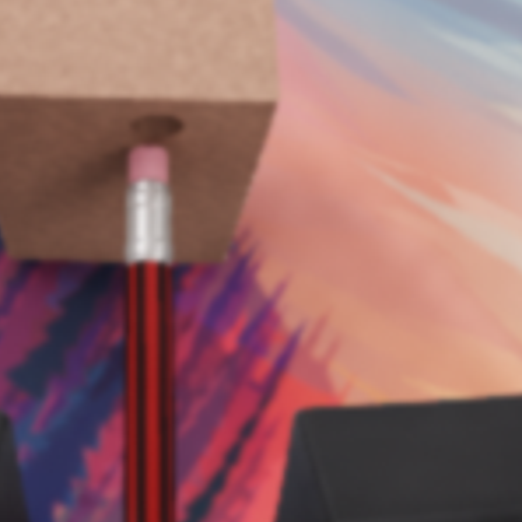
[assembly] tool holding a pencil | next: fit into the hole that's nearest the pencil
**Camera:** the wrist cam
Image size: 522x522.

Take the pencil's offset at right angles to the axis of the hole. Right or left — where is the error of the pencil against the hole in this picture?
Left
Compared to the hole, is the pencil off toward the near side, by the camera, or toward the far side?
Toward the far side, 9 mm.
